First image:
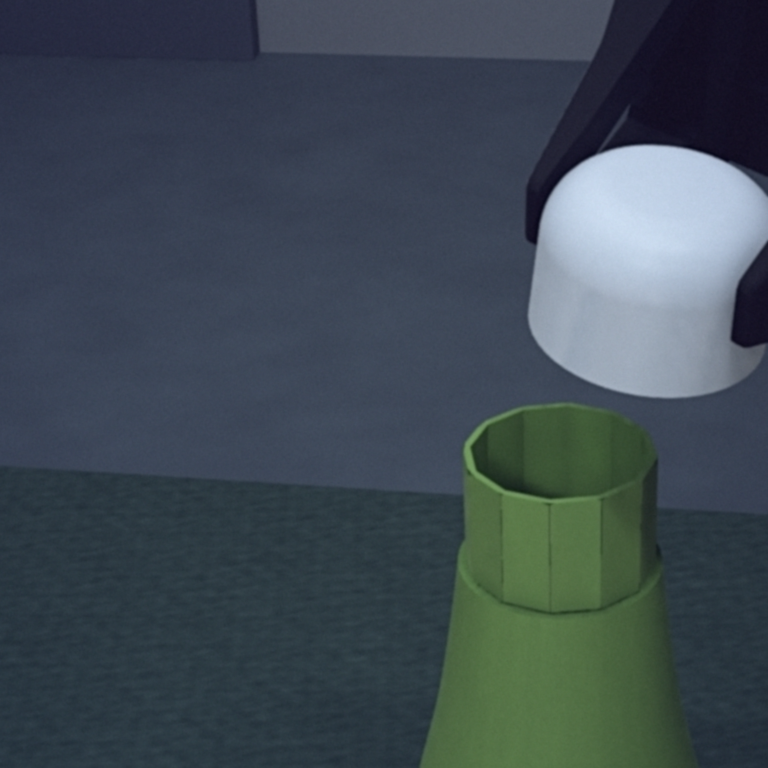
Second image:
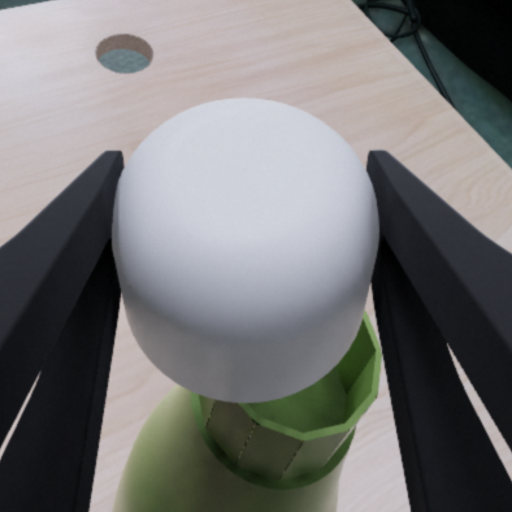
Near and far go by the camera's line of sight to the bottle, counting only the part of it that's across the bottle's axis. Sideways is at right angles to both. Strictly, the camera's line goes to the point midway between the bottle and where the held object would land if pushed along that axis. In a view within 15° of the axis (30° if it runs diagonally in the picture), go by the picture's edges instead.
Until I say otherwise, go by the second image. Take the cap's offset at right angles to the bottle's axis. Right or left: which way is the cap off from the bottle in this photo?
It's off to the left.

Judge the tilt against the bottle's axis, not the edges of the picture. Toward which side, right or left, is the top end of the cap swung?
left

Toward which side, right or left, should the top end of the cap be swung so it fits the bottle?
right

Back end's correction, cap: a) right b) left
a

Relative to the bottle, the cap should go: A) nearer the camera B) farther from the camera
B

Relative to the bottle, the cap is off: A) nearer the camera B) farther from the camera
A
